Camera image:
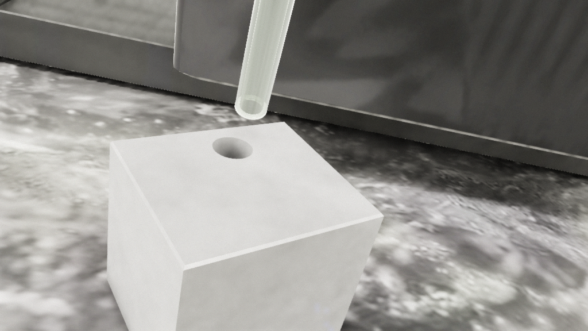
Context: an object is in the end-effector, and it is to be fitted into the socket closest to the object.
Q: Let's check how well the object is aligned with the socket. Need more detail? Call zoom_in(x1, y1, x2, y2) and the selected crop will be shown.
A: zoom_in(120, 0, 370, 250)
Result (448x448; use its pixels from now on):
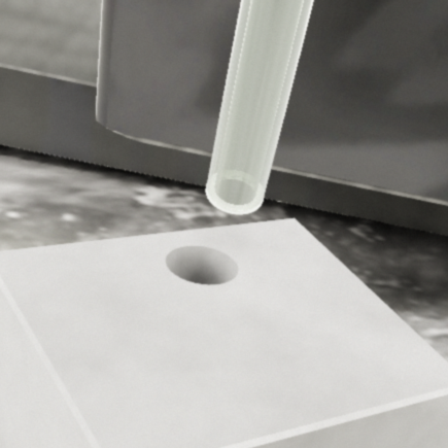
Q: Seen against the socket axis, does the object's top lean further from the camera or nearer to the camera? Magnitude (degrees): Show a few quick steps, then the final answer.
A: If it were straight, the object would be seen about 64° from end-on
It's seen about 47° from end-on
Its top leans 64 - 47 = 17° nearer to the camera, so its bottom points further from the camera
Final answer: Nearer, 17°
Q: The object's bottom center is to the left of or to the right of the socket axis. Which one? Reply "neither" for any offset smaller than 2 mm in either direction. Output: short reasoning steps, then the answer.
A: Bottom at x=234, y=193, socket at x=202, y=264
Gap along the axis ≈ 10.6 mm
Pushed straight in, it lands at x=224, y=247
Its miss has a component of 19.2 px to the right
Scale that way ≈ 5.9 px/mm
Offset = 19.2 / 5.9 = 3.3 mm
Final answer: Right
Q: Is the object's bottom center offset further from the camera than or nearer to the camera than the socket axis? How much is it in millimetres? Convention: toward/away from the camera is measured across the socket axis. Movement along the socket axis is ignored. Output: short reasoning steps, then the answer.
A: Bottom at x=234, y=193, socket at x=202, y=264
Gap along the axis ≈ 10.6 mm
Pushed straight in, it lands at x=224, y=247
Its miss has a component of 20.5 px further from the camera
Scale that way ≈ 2.95 px/mm
Offset = 20.5 / 2.95 = 6.9 mm
Final answer: Further, 6.9 mm
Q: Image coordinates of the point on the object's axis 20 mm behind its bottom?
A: x=255, y=99
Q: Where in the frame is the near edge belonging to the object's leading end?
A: x=231, y=213
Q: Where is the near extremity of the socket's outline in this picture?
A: x=198, y=283
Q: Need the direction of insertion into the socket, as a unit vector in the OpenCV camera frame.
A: [-0.21, 0.83, 0.52]
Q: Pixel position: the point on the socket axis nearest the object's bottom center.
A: x=211, y=208
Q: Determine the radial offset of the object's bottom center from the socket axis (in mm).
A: 7.7 mm
